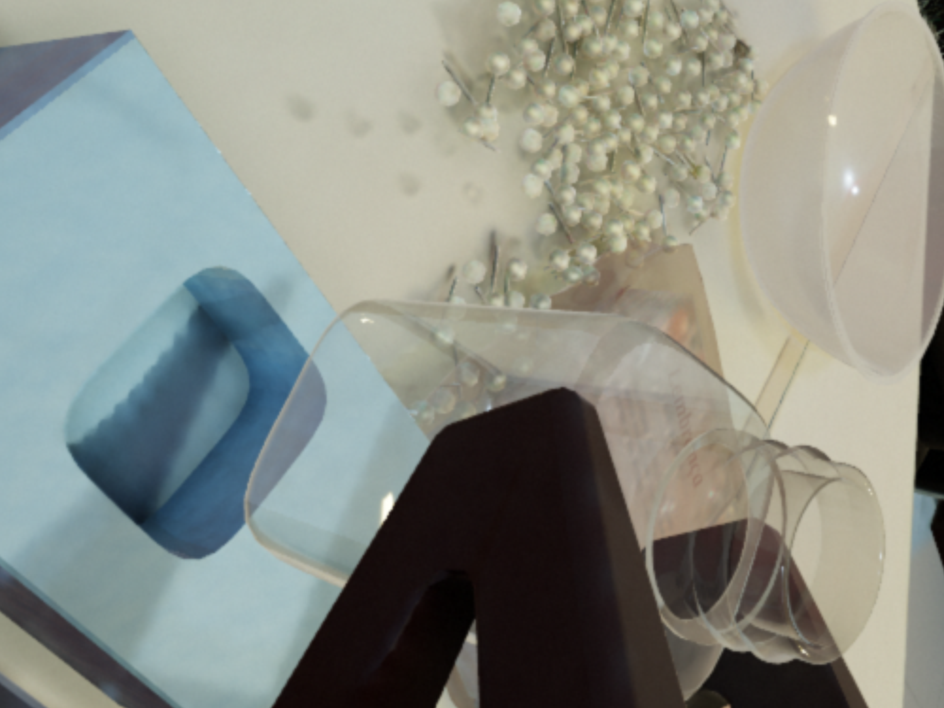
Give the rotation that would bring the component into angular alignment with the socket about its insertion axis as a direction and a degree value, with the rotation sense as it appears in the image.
clockwise 17 deg
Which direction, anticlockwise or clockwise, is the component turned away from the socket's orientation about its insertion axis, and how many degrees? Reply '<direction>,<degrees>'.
anticlockwise,17
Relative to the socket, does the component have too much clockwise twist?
No.
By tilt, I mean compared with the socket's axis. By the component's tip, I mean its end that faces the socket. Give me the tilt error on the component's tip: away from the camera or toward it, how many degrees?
Away from the camera, 9°
